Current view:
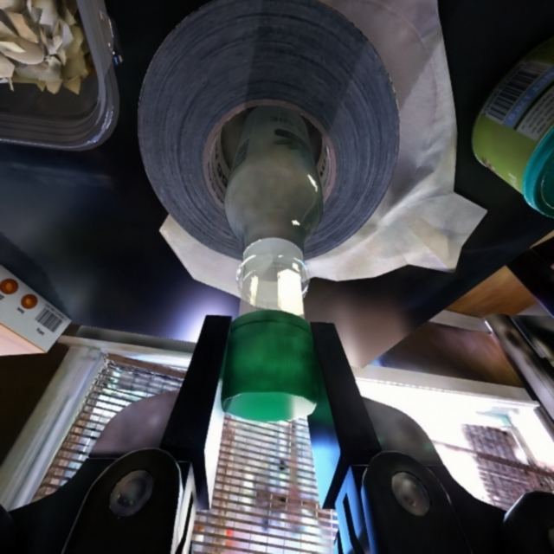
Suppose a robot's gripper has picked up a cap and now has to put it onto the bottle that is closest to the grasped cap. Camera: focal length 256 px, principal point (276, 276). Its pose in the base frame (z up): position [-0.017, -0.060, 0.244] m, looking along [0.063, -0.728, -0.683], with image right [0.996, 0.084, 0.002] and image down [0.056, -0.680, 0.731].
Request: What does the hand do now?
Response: It's lined up and straight, so slide it straight on.

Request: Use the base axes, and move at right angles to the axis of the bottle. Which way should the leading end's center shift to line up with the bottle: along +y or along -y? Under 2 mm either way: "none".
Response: none

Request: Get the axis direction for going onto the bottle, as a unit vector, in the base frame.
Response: [0.00, 0.00, -1.00]

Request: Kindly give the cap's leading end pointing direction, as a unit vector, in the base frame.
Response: [0.01, -0.01, -1.00]

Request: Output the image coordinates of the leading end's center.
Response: (270, 334)

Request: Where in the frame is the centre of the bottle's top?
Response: (272, 329)

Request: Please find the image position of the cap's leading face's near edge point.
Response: (270, 309)

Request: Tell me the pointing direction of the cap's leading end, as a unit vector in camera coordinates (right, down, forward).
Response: [0.00, -0.72, 0.69]

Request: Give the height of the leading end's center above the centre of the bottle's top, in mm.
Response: 1

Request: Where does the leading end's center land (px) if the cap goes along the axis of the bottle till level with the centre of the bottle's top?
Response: (270, 330)
